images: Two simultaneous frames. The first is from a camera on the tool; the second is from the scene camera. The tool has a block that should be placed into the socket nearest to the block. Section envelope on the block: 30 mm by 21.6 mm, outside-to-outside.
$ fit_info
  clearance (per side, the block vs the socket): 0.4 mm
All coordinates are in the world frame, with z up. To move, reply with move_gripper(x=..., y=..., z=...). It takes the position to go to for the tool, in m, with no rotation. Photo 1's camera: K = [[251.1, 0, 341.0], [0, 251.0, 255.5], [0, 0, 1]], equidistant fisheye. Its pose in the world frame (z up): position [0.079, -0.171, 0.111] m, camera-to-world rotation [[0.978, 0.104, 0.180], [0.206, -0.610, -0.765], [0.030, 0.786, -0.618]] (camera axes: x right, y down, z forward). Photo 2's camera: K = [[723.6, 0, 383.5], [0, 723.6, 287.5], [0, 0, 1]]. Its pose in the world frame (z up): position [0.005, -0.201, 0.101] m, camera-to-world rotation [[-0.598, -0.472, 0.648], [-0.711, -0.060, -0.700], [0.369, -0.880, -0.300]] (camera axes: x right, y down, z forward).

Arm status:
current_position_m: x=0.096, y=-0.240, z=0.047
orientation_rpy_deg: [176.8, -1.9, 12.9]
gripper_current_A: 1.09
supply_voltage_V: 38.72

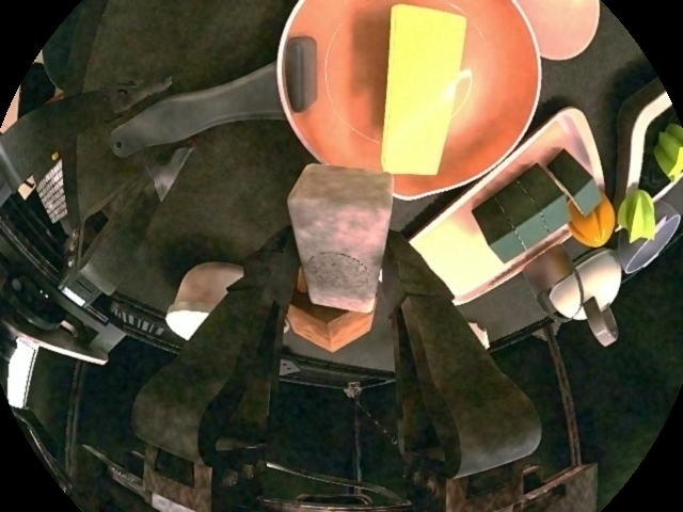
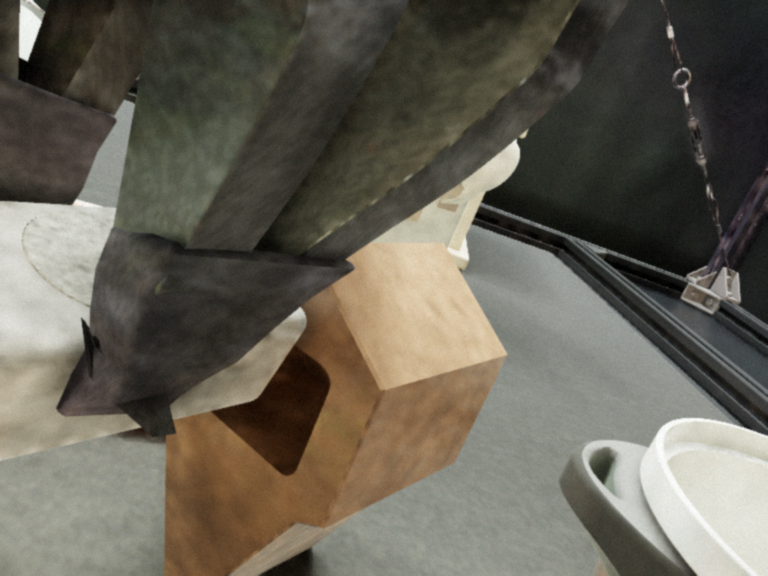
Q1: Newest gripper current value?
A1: 1.09 A
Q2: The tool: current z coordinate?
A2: 0.047
